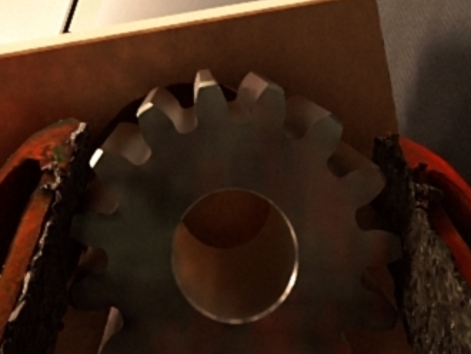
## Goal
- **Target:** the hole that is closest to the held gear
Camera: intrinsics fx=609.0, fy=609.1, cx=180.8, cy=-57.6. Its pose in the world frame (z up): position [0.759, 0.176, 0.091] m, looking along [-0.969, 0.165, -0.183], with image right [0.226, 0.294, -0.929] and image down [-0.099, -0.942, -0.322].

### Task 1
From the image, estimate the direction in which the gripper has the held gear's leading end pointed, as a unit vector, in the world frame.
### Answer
[-0.97, 0.03, -0.24]

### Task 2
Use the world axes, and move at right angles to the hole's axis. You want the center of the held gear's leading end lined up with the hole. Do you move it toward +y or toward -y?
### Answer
-y

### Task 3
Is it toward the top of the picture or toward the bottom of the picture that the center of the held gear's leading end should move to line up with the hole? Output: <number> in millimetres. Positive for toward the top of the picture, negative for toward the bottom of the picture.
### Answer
-3.4

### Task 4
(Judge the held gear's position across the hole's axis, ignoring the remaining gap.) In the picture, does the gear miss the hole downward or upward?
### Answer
It misses upward in the picture.

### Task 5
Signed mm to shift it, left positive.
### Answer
3.1 mm

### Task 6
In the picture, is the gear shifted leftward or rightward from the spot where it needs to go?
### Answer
It's shifted rightward.

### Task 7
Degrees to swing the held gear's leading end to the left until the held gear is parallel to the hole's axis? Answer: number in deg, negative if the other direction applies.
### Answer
14

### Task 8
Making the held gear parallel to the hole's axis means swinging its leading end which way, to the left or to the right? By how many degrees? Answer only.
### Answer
left, 14 deg

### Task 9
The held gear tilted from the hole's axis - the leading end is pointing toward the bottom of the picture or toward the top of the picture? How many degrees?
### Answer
down, 2 deg
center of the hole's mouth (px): (193, 206)
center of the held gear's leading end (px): (223, 199)
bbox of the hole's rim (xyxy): [70, 83, 306, 337]
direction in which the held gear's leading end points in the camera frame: [0.02, 0.14, 0.99]
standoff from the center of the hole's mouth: 7.9 mm
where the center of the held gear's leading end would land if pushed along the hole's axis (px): (210, 185)
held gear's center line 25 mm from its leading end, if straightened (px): (282, 261)
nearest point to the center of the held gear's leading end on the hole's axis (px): (205, 222)
